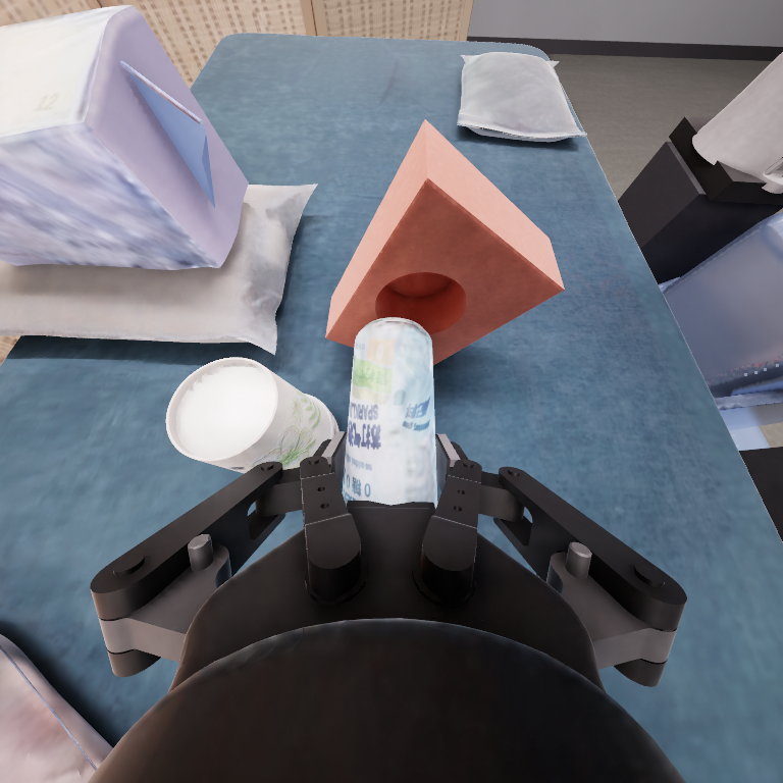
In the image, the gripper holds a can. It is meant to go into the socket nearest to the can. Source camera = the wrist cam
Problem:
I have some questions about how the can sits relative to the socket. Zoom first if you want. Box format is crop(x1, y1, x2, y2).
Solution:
crop(230, 210, 550, 530)
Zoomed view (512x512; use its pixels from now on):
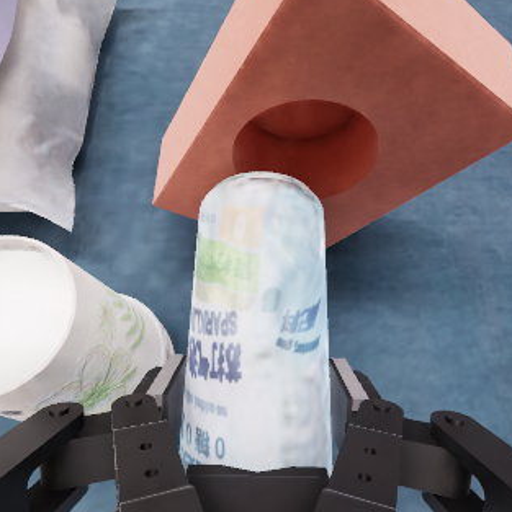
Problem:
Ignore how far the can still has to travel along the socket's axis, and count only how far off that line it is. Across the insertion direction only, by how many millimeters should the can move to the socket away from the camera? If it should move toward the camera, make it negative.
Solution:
-22.0 mm
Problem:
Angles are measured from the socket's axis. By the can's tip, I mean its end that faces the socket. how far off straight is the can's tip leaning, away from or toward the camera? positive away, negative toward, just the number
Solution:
-2°
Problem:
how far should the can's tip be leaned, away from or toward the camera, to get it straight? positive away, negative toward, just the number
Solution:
+2°
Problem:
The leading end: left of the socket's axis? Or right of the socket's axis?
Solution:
left
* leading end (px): [261, 203]
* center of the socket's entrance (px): [304, 159]
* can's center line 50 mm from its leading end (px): [259, 309]
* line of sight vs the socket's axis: 50°
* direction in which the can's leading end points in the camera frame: [0.03, -0.95, 0.32]
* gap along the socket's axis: 6.1 mm
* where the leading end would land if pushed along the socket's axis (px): [262, 192]
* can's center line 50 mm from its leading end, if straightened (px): [258, 307]
